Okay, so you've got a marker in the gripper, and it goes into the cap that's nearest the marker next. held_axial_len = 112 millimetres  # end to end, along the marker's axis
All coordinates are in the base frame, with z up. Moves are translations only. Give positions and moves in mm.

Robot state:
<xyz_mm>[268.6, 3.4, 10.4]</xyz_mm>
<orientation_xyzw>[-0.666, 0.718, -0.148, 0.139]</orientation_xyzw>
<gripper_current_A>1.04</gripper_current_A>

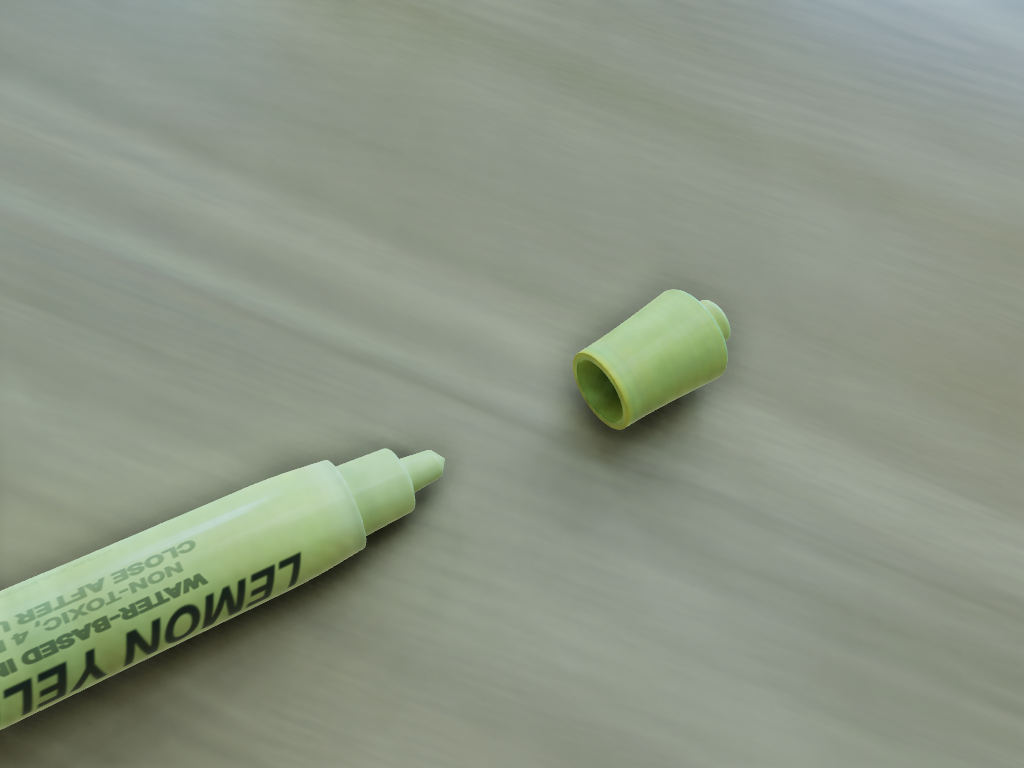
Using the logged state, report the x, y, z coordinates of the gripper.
[268.6, 3.4, 10.4]
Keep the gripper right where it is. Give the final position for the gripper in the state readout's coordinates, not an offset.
[268.6, 3.4, 10.4]
